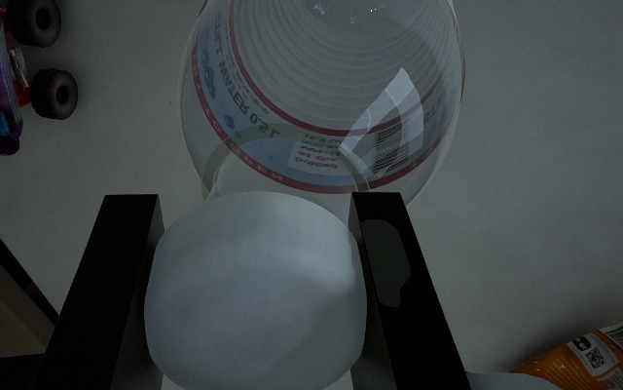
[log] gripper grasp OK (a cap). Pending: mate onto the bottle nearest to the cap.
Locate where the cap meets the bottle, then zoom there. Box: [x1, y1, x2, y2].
[50, 20, 420, 390]
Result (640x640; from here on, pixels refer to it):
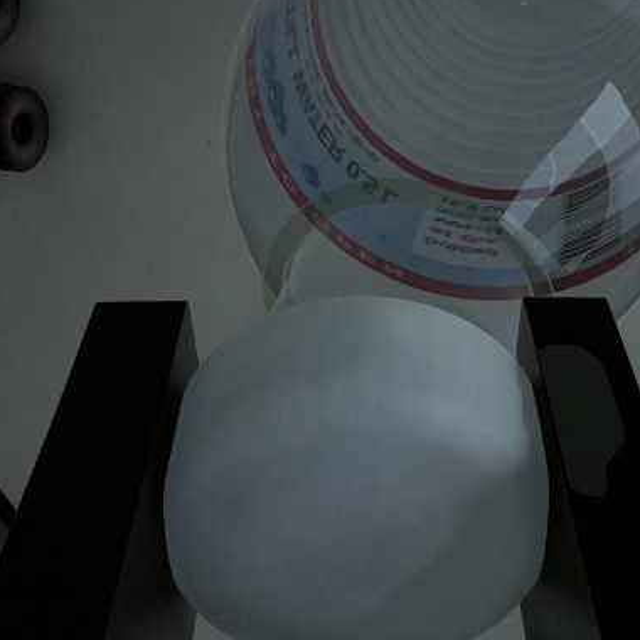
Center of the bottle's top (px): (383, 386)
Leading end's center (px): (362, 440)
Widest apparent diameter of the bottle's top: 266 px
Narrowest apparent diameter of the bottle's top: 196 px
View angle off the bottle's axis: 43 deg
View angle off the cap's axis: 43 deg
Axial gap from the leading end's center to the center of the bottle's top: 6.2 mm
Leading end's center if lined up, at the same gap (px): (366, 437)
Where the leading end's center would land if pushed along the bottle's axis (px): (379, 389)

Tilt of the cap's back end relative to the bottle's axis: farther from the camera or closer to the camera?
Closer

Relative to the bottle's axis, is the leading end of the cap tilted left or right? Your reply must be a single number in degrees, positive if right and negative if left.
-12

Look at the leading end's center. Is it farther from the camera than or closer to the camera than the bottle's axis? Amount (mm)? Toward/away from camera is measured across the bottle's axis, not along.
Farther, 0.5 mm

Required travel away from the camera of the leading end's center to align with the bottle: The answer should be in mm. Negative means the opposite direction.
-0.5
